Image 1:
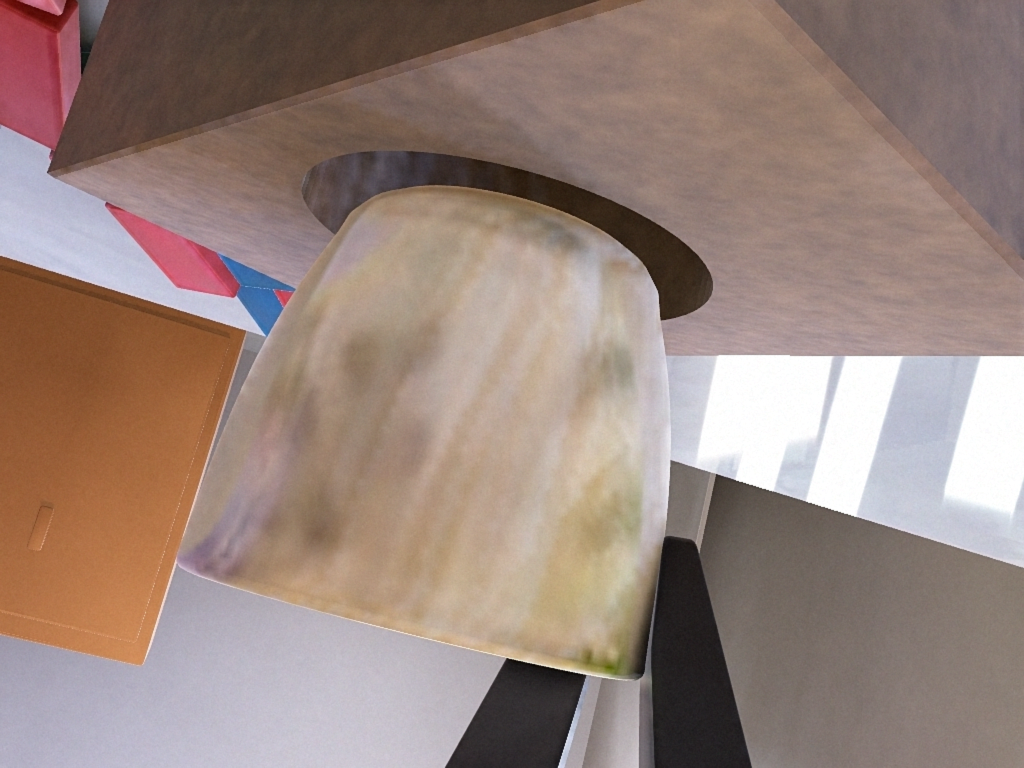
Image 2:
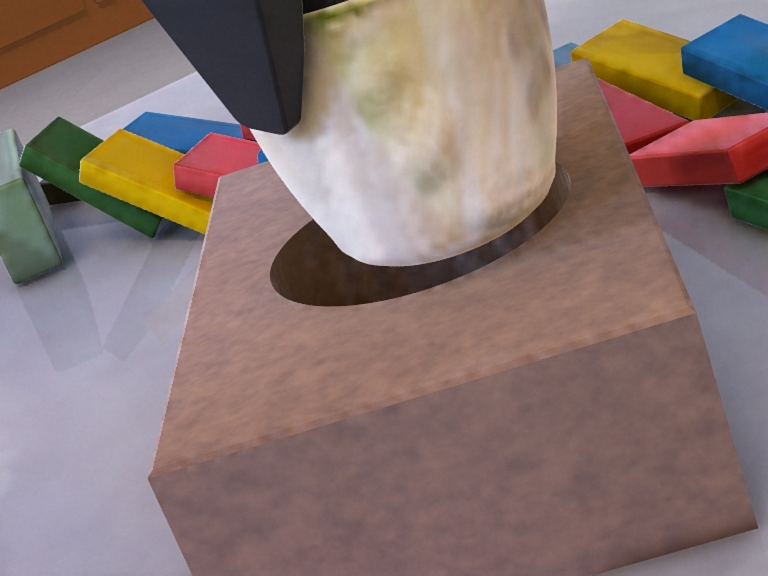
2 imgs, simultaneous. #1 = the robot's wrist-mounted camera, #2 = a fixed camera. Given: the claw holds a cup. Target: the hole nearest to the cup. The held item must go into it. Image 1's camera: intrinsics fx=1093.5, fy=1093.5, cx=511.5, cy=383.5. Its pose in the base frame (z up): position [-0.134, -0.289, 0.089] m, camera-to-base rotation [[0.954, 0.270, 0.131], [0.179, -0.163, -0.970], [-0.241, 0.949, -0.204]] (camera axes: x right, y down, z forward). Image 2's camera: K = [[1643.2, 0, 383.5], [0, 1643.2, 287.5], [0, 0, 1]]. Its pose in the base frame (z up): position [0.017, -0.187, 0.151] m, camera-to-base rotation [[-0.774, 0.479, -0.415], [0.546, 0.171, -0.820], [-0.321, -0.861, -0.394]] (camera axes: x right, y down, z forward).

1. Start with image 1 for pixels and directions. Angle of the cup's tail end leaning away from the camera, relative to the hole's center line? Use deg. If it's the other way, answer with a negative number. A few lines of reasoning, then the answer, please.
If it were straight, the cup would be seen about 71° from end-on
It's seen about 72° from end-on
Its tail end leans 72 - 71 = 1° away from the camera, so its leading end points towards the camera
Final answer: 1
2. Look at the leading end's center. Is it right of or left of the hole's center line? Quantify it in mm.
0.1 mm right
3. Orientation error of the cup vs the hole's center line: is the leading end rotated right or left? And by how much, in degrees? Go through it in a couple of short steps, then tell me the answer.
Leading end at x=509, y=238
50 mm back along its center line: x=410, y=620
If it were straight, that would be at x=409, y=619
The difference has a component of 1.8 px right
At about 8.26 px/mm, that's 1.8 / 8.26 = 0.2 mm
Its tail end leans asin(0.2 / 50) = 0° that way
Final answer: 0 deg
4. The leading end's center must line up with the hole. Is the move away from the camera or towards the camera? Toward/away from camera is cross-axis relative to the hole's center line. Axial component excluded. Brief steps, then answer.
Image 1: leading end at x=509, y=238, hole at x=505, y=249
Image 2: leading end at x=451, y=221, hole at x=418, y=225
Let g be the gap along the axis, d the offset away from image 1's camera, and s the offset to the right in image 1
s ≈ 0.1 mm
In image 1 it looks -1.5 mm out along the axis: 0.95 g + 0.32 d = -1.5
In image 2 it looks 5.9 mm across the axis (right is positive): -0.57 d - 0.82 s = 5.9
Solving: g = 2.0 mm, d = -10.5 mm
Final answer: Away
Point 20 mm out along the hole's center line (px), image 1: x=469, y=385
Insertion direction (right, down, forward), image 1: [0.24, -0.95, 0.20]
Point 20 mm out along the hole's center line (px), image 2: x=383, y=127
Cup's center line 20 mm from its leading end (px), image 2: x=415, y=121
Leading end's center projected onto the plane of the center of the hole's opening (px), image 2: x=454, y=230
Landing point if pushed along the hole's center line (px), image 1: x=512, y=225
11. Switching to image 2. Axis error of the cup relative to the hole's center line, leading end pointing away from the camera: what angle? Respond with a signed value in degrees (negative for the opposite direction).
-1
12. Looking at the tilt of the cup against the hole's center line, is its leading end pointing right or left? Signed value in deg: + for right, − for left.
1
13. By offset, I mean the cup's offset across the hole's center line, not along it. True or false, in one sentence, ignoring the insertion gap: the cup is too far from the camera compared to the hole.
False, it is not too far from the camera.
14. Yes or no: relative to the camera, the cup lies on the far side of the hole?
No
